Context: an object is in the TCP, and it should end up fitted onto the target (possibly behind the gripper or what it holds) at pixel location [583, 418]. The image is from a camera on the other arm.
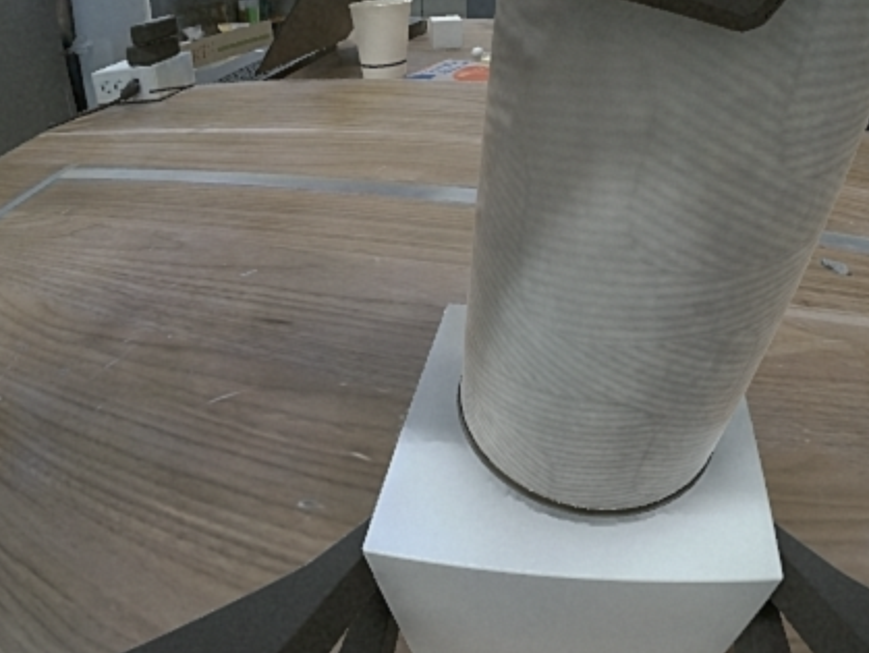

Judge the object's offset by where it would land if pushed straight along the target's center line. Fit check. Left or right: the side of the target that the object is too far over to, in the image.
Right
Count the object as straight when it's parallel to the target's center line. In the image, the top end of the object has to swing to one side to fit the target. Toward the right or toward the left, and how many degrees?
Toward the left, 7°
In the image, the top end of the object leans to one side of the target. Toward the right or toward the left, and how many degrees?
Toward the right, 7°
